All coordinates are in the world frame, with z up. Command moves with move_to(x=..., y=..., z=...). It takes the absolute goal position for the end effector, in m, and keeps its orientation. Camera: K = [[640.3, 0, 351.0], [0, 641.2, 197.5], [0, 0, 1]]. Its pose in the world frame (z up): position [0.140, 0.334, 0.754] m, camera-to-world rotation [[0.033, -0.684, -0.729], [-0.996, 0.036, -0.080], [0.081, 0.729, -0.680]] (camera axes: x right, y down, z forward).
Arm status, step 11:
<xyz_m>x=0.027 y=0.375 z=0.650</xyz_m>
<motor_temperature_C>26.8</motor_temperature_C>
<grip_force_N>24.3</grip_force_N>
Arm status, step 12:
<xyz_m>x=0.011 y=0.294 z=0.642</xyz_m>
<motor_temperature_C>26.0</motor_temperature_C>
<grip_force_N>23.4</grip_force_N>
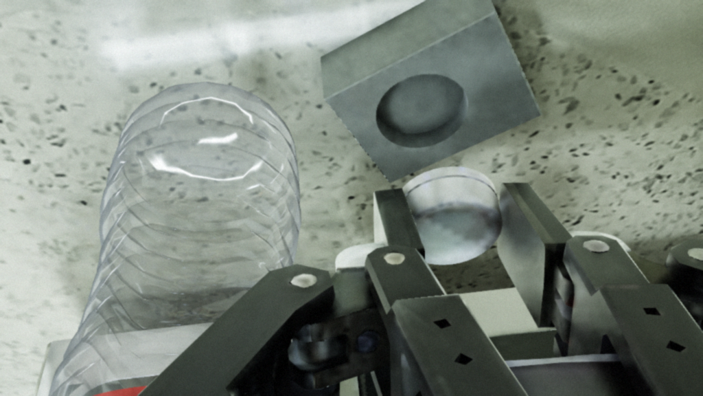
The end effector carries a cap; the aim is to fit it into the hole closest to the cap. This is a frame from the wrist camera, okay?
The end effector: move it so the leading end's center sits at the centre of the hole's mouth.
move_to(x=0.013, y=0.295, z=0.606)

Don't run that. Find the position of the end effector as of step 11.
x=0.027 y=0.375 z=0.650

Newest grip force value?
23.4 N
